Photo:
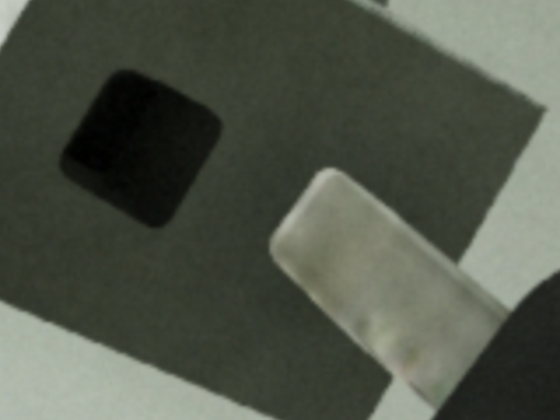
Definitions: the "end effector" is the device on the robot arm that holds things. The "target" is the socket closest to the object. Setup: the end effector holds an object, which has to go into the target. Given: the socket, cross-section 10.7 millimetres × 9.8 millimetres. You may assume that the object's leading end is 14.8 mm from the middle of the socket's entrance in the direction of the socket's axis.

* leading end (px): (306, 213)
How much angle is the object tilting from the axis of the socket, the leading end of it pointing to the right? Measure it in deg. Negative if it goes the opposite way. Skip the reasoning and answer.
1
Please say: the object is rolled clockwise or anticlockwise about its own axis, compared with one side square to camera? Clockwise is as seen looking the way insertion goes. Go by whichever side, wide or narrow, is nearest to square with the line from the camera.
anticlockwise
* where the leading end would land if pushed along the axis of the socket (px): (224, 144)
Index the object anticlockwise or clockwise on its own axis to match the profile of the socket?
anticlockwise
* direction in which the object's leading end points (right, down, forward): [-0.51, -0.17, 0.85]
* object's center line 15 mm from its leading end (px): (399, 294)
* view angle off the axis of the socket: 29°
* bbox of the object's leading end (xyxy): [265, 164, 345, 261]
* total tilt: 1°
